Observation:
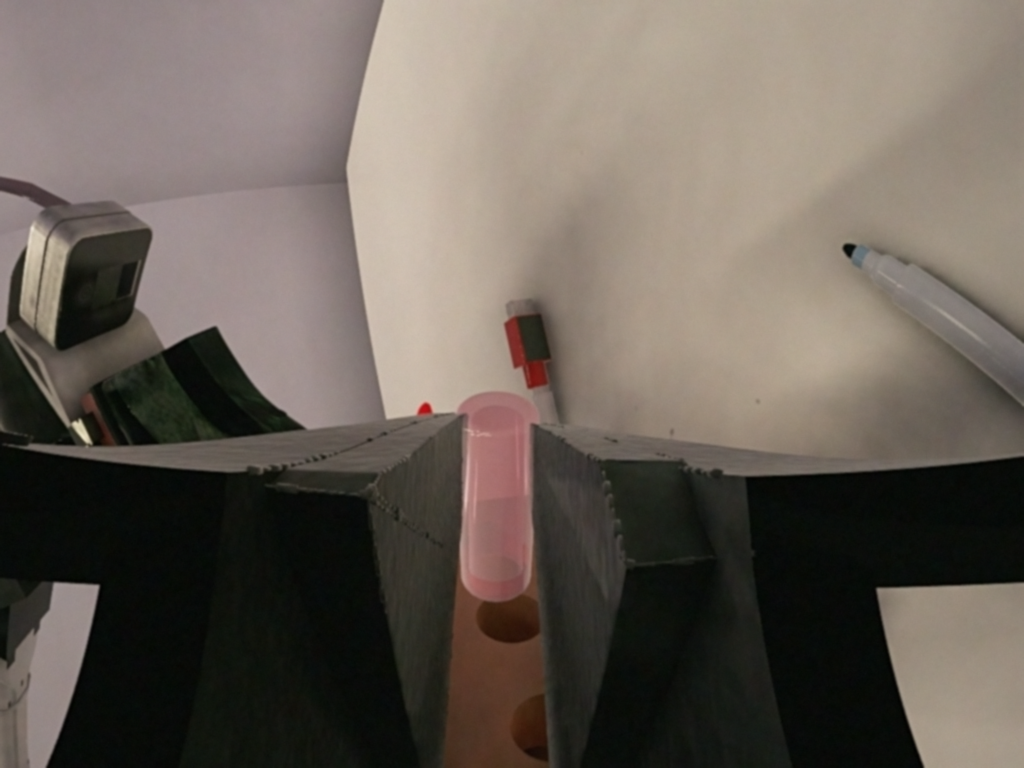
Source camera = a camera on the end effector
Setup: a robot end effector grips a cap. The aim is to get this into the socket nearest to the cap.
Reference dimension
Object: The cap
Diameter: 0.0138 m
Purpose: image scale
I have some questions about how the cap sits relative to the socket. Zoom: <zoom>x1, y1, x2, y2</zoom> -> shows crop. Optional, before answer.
<zoom>290, 330, 670, 710</zoom>
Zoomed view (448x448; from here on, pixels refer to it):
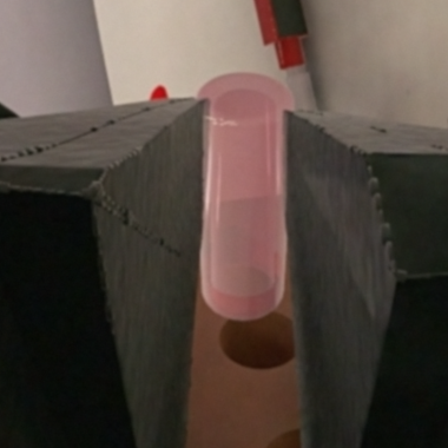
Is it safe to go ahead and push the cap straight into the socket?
Not yet. Swing the cap's rear end 7° further from the camera, pivoting on its leading end. Move the cap 3 mm to the right. Then slide it straight in.
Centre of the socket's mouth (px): (260, 338)
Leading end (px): (242, 288)
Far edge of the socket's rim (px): (260, 309)
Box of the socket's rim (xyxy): [218, 309, 301, 369]
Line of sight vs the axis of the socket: 42°
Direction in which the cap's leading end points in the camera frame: [-0.03, 0.88, 0.48]
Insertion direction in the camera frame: [-0.03, 0.93, 0.36]
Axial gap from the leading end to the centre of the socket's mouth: 13 mm
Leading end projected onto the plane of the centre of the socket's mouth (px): (242, 338)
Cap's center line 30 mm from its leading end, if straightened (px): (245, 134)
